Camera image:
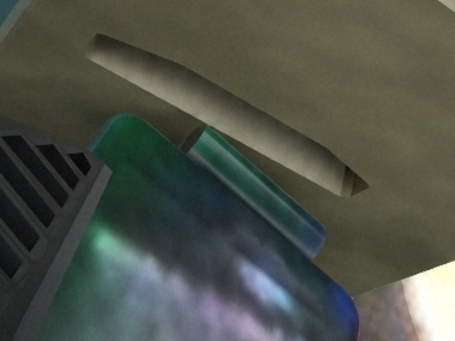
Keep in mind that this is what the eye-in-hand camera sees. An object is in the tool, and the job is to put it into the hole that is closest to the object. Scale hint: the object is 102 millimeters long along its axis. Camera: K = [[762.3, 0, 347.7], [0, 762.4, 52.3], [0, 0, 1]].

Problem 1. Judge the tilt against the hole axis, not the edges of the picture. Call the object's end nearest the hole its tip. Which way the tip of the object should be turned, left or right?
It should be turned to the left.
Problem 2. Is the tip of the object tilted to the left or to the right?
The tip is tilted to the right.
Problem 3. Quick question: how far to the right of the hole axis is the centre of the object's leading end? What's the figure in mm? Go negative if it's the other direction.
+5.1
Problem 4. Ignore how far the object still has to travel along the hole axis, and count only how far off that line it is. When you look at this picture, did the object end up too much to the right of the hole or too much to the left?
right
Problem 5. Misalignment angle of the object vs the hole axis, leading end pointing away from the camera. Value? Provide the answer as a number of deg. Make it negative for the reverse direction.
+22
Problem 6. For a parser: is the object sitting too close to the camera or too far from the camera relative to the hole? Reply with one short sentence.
It is too far from the camera.
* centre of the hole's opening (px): (239, 120)
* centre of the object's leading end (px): (255, 181)
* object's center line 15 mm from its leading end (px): (232, 244)
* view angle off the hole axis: 57 degrees
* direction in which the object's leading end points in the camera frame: [0.12, -0.46, 0.88]
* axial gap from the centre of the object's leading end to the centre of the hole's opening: 6.0 mm
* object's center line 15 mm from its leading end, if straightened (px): (231, 267)
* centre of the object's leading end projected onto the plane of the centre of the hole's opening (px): (264, 150)
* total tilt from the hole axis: 22 degrees
